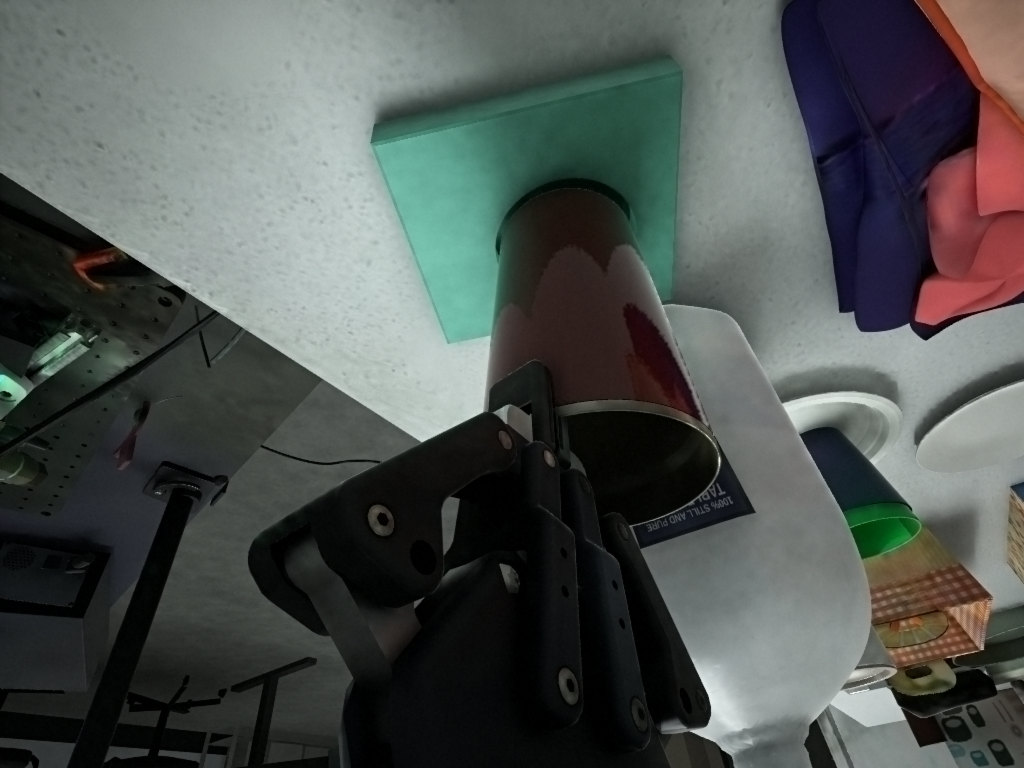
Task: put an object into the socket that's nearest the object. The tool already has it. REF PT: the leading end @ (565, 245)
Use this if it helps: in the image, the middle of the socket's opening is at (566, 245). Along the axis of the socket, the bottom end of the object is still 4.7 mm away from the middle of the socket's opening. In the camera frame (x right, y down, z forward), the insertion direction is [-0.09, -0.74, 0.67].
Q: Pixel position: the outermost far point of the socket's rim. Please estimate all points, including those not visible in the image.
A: (580, 297)

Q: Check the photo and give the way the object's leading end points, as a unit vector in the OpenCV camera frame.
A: [-0.02, -0.77, 0.63]

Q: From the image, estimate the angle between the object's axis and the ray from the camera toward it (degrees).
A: 37°

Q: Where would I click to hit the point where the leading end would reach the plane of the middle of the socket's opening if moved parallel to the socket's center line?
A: (564, 240)

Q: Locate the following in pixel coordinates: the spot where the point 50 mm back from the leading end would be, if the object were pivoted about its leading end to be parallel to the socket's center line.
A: (582, 306)

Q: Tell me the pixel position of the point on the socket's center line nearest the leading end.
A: (567, 250)

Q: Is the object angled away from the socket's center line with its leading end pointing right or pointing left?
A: right

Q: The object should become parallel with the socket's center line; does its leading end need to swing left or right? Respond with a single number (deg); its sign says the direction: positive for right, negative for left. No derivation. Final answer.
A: -5

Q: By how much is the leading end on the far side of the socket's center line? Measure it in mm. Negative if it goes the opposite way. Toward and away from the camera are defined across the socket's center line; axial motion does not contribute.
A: -3.4

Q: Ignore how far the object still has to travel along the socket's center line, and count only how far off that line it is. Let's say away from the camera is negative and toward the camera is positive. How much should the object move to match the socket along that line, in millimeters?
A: -3.4 mm

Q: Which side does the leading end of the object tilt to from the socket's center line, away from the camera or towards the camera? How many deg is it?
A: towards, 1°
